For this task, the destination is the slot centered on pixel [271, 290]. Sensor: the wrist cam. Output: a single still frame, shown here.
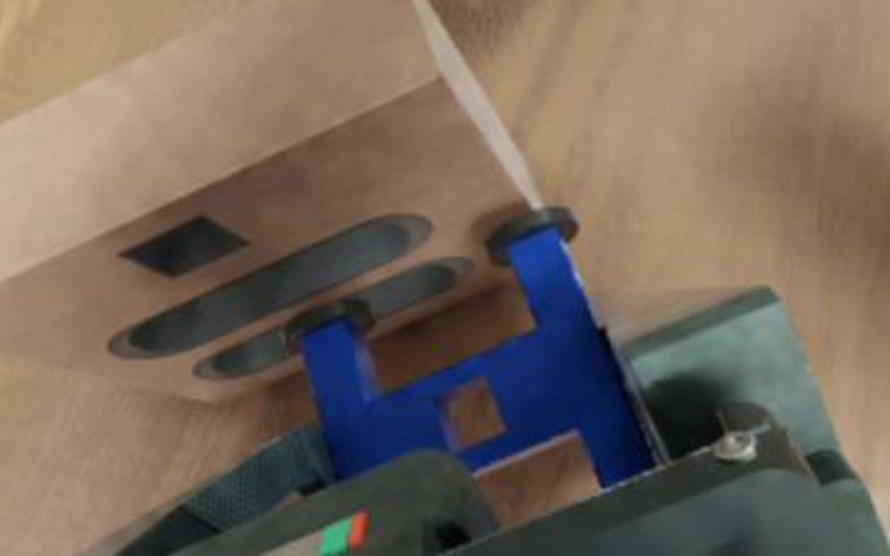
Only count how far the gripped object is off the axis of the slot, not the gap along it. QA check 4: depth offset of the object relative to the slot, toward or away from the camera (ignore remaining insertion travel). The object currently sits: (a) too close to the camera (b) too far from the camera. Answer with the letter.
a
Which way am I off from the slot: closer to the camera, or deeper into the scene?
Closer to the camera.
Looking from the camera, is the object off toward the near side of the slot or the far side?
Near side
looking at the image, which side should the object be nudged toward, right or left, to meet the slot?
left
